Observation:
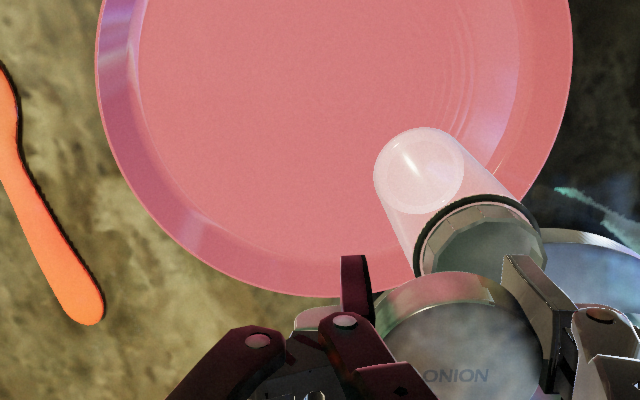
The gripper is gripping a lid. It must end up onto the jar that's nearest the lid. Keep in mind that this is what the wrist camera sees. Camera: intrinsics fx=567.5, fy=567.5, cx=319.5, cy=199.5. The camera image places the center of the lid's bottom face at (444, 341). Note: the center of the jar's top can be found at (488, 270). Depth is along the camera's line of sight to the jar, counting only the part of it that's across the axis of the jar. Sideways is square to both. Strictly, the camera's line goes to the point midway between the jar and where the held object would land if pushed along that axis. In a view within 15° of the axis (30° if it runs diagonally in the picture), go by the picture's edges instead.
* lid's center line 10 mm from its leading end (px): (452, 367)
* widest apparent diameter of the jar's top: 121 px
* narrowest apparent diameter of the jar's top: 98 px
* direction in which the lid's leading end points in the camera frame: [-0.01, -0.41, 0.91]
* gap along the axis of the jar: 29.2 mm
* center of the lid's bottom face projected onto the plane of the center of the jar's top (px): (417, 282)
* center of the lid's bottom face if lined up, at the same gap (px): (528, 326)
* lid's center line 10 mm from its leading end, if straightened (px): (455, 366)
